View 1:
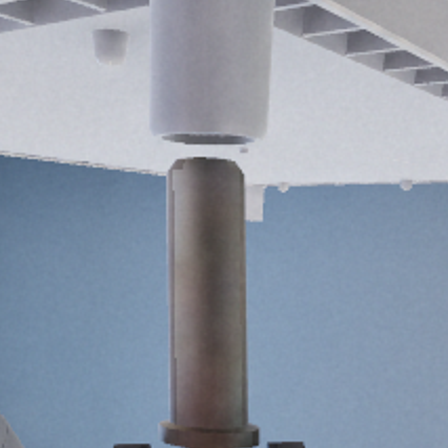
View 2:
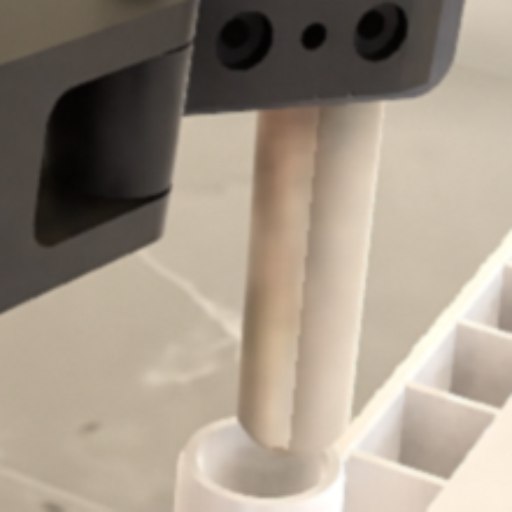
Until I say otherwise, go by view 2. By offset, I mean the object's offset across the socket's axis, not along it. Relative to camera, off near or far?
Far
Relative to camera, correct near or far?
Near
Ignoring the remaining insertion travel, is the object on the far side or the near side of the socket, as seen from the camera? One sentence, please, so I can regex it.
It is on the far side.
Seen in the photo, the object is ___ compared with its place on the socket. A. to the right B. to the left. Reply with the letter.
A
